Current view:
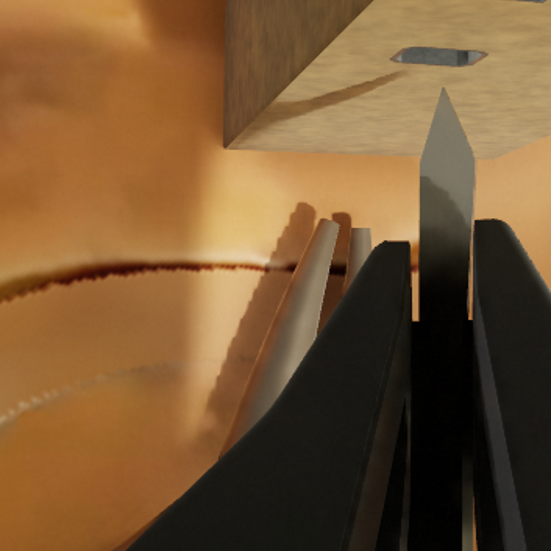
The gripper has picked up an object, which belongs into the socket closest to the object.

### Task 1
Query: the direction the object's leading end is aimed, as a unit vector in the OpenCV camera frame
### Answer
[0.00, -0.97, 0.22]

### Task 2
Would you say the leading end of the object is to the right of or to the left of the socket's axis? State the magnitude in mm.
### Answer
Right, 0.5 mm

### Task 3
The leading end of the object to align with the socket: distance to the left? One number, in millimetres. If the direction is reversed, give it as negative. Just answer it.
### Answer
0.5

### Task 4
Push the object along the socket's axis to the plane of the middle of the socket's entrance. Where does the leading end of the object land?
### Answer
(444, 57)

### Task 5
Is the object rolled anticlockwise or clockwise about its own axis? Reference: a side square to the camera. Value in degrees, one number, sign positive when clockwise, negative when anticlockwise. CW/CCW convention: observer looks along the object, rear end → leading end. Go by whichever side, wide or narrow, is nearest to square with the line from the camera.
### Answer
-18

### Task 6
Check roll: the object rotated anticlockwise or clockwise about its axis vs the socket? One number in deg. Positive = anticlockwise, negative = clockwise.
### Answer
38

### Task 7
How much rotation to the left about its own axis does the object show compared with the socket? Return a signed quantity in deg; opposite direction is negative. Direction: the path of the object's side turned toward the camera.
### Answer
38

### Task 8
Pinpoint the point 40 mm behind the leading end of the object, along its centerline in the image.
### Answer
(443, 489)

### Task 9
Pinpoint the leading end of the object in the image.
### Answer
(444, 87)

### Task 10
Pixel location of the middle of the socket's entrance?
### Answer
(438, 57)

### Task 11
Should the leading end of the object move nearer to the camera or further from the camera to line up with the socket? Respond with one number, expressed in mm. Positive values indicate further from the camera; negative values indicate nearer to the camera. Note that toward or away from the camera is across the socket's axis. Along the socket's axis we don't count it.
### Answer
-0.1

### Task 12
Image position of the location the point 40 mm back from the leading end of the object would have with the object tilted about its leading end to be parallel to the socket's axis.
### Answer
(452, 489)
